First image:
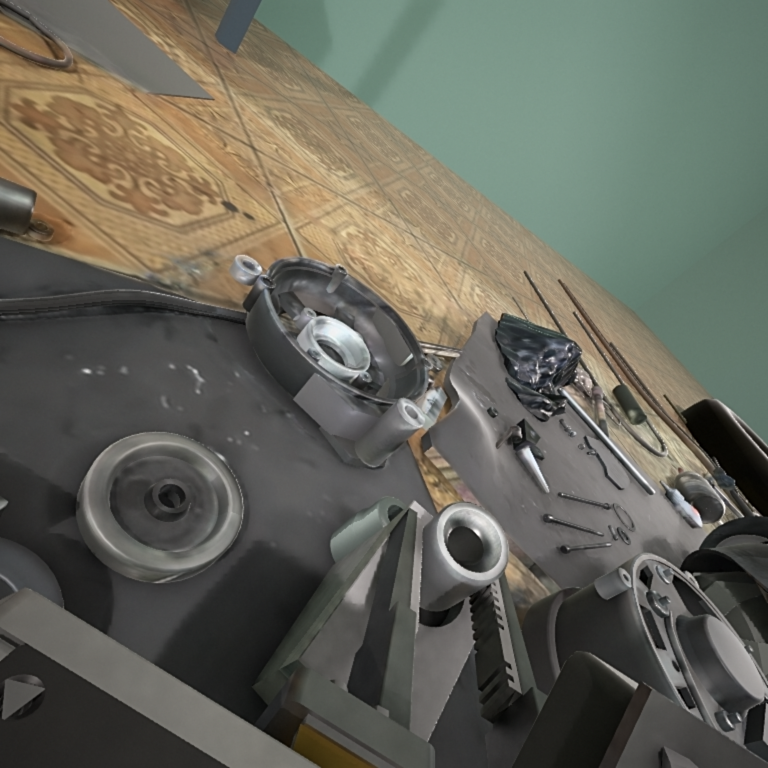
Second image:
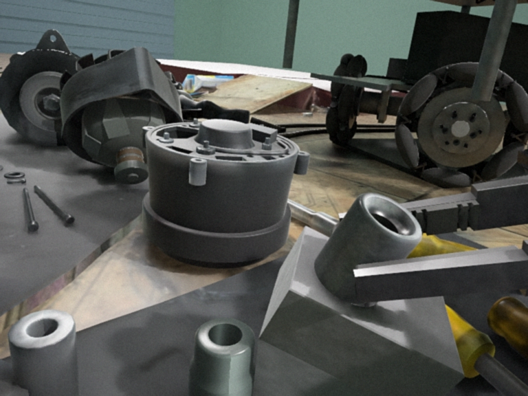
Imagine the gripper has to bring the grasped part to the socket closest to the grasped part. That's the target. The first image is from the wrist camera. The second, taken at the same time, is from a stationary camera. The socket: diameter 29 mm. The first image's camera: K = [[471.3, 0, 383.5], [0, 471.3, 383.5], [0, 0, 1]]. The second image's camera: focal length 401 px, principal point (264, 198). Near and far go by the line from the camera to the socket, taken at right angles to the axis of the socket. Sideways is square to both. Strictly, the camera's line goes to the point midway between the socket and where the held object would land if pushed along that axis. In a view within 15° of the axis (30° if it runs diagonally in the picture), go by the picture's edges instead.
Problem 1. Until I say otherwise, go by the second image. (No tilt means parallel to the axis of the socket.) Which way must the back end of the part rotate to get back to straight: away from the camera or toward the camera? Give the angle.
Away from the camera, 3.4°

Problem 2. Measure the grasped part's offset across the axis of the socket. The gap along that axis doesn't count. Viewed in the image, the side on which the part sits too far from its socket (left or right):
Left

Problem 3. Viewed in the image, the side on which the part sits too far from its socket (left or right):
Left

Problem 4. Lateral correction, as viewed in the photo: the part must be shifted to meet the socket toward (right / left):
Right

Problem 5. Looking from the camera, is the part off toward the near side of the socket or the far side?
Near side

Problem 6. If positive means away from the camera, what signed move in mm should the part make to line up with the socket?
+3.2 mm

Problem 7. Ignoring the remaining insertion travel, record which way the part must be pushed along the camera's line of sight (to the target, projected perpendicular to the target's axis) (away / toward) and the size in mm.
Away, 3.2 mm

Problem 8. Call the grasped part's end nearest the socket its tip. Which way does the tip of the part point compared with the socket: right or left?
Left

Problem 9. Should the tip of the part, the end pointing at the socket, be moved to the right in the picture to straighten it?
Yes
